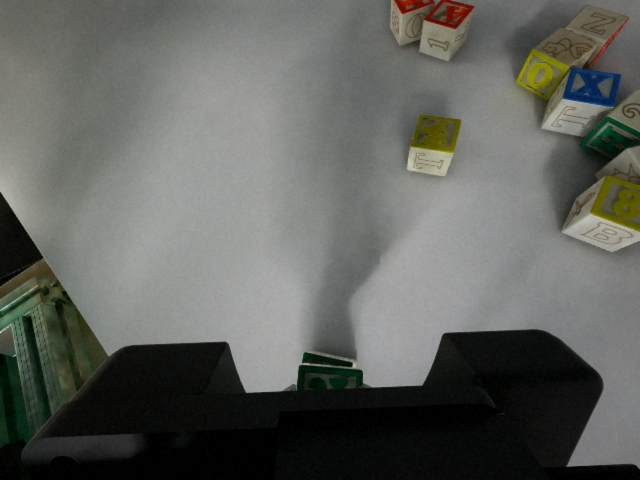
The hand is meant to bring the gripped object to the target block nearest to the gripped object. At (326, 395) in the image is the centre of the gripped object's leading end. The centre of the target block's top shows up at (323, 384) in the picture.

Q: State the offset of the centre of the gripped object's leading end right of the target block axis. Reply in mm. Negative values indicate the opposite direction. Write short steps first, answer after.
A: Leading end at (326, 395), target block at (323, 384)
Gap along the axis ≈ 5.2 mm
Pushed straight on, it lands at (328, 393)
Its miss has a component of 5.3 px right
Scale that way ≈ 1.76 px/mm
Offset = 5.3 / 1.76 = 3.0 mm
=> 3.0

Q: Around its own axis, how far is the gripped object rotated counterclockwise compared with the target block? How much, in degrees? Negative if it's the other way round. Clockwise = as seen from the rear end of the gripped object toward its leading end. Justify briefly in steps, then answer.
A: Across its leading end, its midline runs from (299, 392) to (354, 397)
Matched to the target block, that would run from (299, 389) to (354, 401)
So it's rolled about 6° counterclockwise
=> 6

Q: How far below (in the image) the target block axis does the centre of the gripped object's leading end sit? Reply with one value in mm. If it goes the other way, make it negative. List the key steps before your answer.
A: Leading end at (326, 395), target block at (323, 384)
Gap along the axis ≈ 5.2 mm
Pushed straight on, it lands at (328, 393)
Its miss has a component of 9.0 px down in the image
Scale that way ≈ 1.99 px/mm
Offset = 9.0 / 1.99 = 4.5 mm
=> 4.5
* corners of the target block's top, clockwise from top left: (303, 351), (353, 362), (345, 421), (292, 407)
